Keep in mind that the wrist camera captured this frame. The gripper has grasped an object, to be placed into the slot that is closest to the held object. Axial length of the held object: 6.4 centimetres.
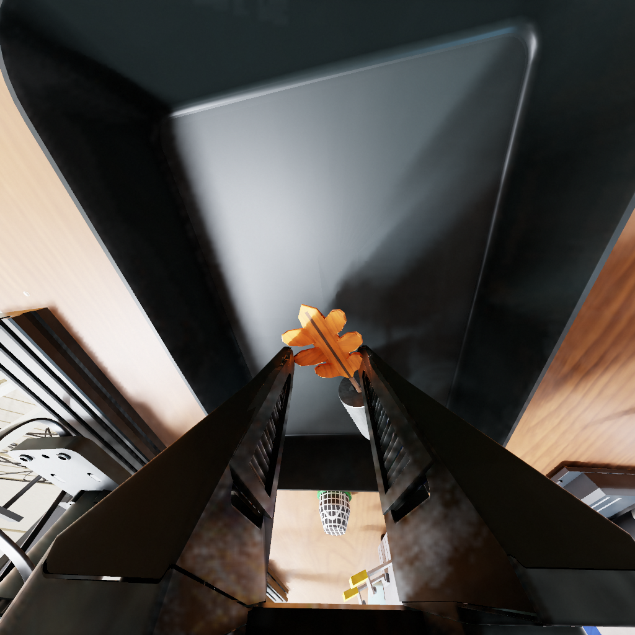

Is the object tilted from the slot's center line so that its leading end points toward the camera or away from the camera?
away
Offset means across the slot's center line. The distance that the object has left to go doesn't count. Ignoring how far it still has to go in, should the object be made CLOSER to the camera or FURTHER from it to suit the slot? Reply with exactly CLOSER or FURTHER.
FURTHER
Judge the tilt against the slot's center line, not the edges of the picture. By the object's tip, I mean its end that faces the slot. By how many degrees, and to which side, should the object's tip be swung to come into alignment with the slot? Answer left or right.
4 degrees, left
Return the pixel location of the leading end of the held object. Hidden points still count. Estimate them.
[360, 391]
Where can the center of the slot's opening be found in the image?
[360, 385]
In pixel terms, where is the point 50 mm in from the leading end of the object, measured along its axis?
[317, 328]
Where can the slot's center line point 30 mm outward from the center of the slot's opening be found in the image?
[340, 349]
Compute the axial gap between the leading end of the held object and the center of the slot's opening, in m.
0.0008 m
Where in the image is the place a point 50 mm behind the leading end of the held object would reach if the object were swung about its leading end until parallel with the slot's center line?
[323, 323]
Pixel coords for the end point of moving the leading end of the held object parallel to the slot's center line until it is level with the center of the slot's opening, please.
[360, 392]
